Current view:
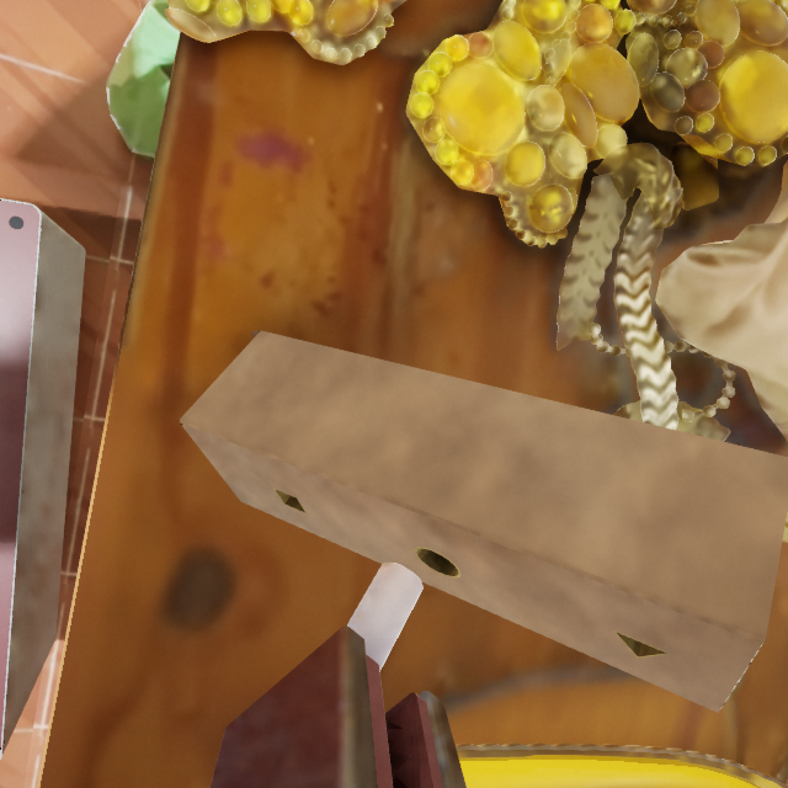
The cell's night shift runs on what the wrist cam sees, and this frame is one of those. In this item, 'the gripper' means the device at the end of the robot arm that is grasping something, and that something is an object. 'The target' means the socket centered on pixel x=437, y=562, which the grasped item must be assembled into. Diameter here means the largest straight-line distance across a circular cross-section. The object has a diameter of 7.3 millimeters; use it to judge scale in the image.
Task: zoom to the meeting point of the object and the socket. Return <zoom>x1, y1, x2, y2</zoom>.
<zoom>310, 410, 570, 670</zoom>
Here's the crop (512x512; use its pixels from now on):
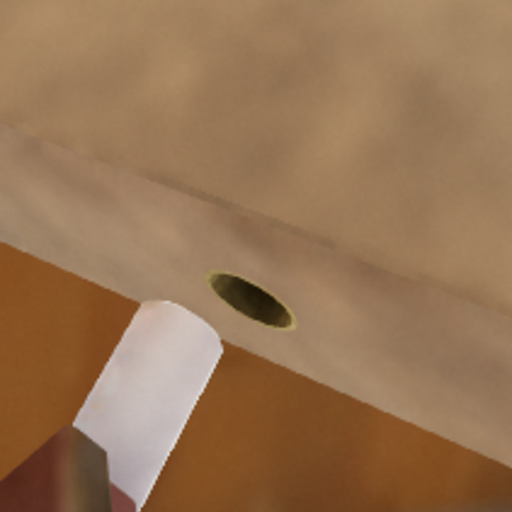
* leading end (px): (184, 322)
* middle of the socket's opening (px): (249, 300)
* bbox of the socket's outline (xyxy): [209, 273, 292, 327]
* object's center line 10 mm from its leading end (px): (120, 439)
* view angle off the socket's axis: 71°
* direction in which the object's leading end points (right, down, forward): [0.49, -0.71, 0.51]
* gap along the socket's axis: 8.4 mm
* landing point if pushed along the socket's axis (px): (233, 233)
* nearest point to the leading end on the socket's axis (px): (206, 383)
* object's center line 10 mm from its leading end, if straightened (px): (120, 439)

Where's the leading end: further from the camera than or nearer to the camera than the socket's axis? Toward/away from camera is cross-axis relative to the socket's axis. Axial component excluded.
nearer
